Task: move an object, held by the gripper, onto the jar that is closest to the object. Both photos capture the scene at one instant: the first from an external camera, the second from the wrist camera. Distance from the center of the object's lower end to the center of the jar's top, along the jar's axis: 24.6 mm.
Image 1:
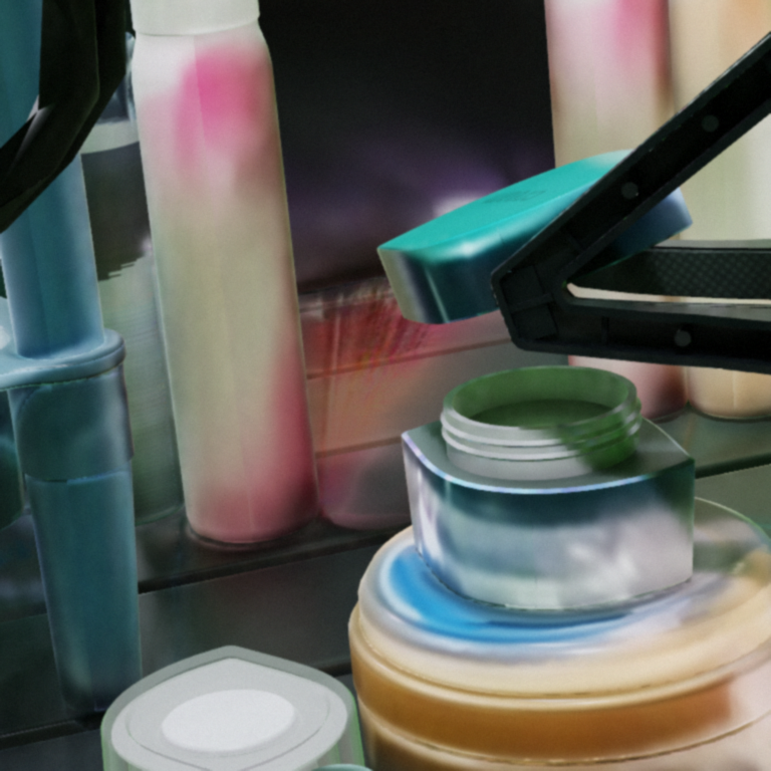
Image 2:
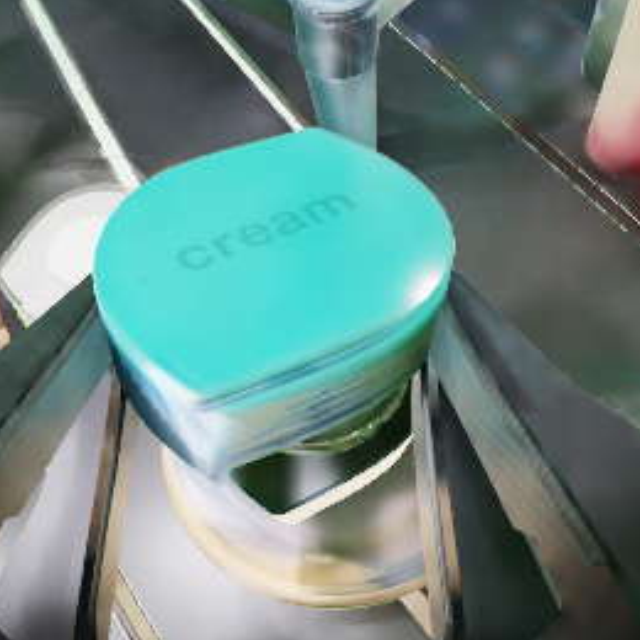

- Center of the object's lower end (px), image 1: (544, 274)
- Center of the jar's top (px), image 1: (539, 396)
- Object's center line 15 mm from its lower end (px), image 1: (512, 196)
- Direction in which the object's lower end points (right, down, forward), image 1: [0.38, 0.91, 0.15]
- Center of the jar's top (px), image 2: (309, 349)
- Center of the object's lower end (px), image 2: (274, 307)
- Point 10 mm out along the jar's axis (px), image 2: (306, 327)
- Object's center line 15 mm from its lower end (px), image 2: (273, 229)
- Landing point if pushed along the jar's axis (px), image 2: (288, 366)
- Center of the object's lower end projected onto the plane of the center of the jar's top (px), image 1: (552, 403)

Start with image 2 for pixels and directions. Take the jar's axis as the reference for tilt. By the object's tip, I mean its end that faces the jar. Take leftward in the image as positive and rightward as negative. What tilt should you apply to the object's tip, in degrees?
-7.5°

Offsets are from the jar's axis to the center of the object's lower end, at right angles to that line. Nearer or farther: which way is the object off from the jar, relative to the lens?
Nearer

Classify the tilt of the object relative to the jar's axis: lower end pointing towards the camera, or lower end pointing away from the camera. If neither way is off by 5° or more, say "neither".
Towards

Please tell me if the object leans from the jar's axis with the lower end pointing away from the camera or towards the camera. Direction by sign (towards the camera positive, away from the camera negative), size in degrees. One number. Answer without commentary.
18.4
